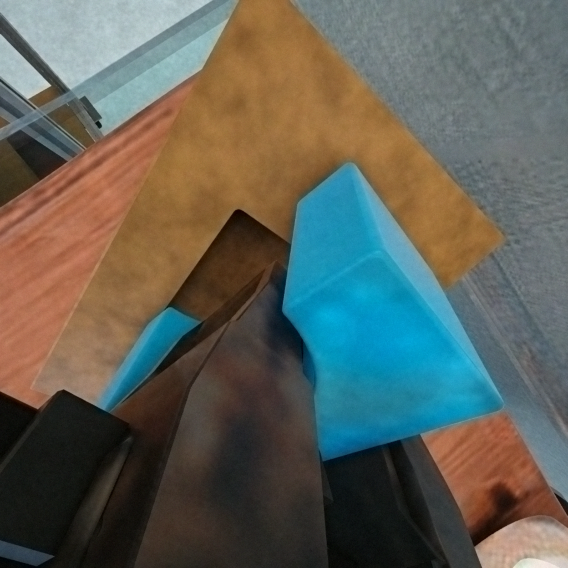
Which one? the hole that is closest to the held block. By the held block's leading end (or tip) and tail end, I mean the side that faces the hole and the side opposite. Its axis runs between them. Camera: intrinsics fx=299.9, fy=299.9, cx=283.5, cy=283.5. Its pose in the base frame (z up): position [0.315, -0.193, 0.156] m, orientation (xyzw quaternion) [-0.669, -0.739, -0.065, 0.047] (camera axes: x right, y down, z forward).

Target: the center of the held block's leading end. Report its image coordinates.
(273, 302)
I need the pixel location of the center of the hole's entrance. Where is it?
(220, 332)
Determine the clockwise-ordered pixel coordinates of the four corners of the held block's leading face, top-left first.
(147, 323), (350, 158), (434, 274), (231, 382)
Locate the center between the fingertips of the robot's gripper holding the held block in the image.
(280, 346)
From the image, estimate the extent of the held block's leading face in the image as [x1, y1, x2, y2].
[147, 158, 434, 382]
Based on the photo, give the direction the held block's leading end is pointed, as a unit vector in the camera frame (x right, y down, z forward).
[0.09, -0.59, 0.80]
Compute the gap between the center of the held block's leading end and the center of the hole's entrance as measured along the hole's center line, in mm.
8.3
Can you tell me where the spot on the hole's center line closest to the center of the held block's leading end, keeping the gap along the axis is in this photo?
(217, 354)
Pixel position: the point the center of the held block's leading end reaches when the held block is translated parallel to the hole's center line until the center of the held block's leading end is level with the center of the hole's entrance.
(271, 283)
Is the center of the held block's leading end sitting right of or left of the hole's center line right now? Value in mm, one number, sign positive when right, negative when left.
12.9
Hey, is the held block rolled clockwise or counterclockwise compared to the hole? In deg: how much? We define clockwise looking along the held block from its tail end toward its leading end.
10 degrees clockwise
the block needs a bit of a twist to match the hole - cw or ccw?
ccw
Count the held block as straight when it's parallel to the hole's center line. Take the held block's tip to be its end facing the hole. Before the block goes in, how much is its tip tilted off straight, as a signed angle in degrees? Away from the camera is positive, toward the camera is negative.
-6°
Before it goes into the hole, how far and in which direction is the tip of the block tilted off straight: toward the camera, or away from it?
6° toward the camera
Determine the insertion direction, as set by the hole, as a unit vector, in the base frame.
[-0.49, 0.00, -0.87]
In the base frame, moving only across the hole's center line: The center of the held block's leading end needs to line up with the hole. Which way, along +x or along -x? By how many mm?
15.0 mm +x
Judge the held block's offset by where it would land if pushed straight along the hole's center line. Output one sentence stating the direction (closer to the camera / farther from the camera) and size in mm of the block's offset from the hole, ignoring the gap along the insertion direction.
The block is 16.4 mm closer to the camera.
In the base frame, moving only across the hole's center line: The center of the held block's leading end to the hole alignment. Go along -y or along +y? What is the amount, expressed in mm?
11.8 mm -y
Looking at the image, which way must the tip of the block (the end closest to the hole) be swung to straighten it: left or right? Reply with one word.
left
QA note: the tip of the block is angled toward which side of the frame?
Right
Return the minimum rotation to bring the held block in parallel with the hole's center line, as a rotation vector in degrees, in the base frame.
[-8, -7, 5]
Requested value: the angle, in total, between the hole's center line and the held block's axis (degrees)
11
